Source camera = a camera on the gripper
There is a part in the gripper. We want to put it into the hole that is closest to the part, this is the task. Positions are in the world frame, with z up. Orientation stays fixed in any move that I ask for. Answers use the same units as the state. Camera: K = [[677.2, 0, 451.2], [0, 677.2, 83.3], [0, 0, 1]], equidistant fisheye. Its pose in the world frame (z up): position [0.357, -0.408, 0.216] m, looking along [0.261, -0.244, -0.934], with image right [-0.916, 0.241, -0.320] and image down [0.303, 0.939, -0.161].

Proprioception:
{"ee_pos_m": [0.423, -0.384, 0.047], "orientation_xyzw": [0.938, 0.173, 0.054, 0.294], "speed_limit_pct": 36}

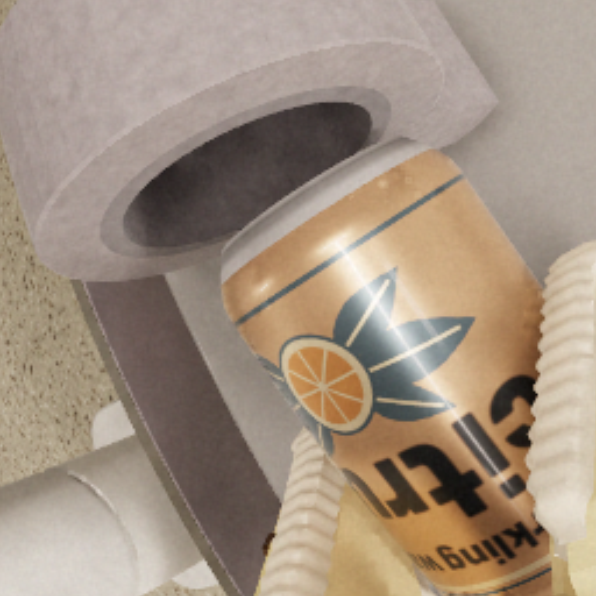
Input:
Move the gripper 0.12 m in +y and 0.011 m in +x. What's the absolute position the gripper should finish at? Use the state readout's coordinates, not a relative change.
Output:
[0.434, -0.264, 0.047]
